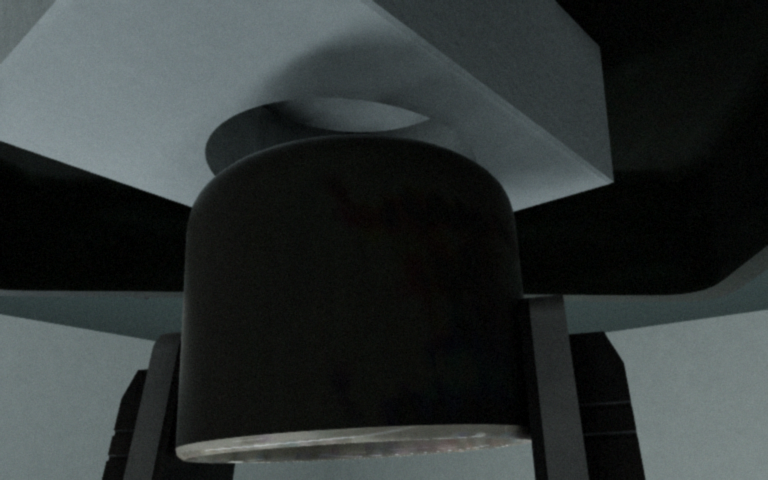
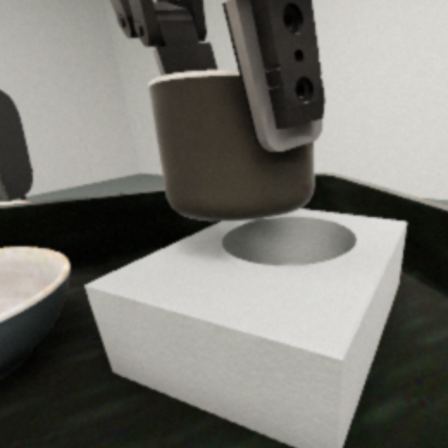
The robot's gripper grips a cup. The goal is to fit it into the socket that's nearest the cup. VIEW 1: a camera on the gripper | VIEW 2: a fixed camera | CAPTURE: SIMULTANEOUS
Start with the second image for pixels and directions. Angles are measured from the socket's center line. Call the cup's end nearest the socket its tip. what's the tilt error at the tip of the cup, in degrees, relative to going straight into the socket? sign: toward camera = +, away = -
+4°
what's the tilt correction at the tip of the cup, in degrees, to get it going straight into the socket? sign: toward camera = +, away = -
-4°
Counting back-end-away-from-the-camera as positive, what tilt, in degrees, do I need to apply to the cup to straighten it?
-4 degrees
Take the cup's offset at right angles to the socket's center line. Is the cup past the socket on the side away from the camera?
No
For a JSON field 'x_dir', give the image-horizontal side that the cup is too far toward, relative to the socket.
left
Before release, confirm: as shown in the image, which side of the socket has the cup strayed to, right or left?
Left
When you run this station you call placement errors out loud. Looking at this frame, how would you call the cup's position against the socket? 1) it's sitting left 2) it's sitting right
1
